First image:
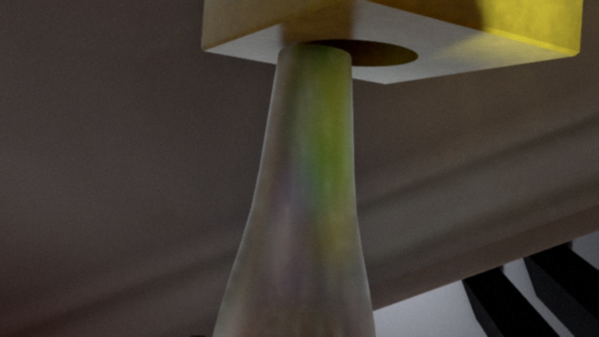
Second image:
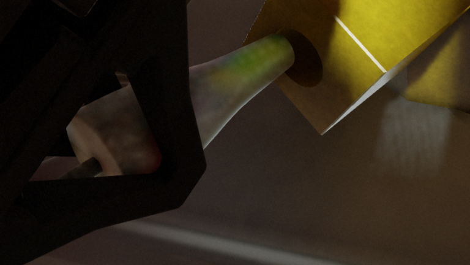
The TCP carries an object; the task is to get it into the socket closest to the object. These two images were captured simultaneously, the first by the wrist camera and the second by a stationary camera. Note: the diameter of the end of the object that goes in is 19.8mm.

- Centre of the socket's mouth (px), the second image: [297, 58]
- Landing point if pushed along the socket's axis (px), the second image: [282, 49]
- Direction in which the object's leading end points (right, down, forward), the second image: [0.73, -0.49, 0.48]
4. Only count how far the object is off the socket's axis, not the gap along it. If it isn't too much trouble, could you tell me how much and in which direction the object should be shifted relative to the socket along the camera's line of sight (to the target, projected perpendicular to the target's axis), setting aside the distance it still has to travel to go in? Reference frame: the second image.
4.0 mm toward the camera
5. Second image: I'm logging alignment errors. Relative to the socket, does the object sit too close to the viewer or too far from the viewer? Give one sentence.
It sits too far from the viewer.
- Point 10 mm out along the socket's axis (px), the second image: [275, 74]
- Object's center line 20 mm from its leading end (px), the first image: [306, 176]
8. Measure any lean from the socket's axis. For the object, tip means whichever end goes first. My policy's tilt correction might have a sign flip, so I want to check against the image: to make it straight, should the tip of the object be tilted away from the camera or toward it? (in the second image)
The tip should be tilted toward the camera.
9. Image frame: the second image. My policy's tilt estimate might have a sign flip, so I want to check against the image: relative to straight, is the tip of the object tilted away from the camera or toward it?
The tip is tilted away from the camera.
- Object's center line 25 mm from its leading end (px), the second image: [223, 86]
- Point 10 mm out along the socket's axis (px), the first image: [349, 115]
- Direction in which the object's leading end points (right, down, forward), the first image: [0.07, -0.99, 0.07]
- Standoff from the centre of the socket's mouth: 0.5 mm
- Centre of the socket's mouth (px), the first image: [354, 54]
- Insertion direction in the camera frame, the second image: [0.72, -0.53, 0.44]
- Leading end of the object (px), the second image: [281, 50]
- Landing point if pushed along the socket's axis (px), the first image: [315, 50]
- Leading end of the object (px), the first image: [315, 53]
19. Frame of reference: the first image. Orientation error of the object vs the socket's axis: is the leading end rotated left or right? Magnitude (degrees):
0°
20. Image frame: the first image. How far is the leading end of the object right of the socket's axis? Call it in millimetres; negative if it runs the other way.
-6.3
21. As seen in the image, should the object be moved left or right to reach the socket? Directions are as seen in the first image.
Right
